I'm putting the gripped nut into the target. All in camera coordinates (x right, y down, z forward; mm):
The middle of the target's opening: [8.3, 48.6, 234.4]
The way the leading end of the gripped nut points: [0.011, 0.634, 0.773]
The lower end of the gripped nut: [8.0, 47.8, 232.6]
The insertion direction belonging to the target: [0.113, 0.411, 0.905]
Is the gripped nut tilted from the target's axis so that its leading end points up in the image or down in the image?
down

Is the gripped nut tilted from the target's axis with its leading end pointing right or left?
left

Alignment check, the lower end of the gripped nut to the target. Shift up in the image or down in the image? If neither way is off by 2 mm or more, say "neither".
neither

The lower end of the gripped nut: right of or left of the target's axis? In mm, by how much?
0 mm
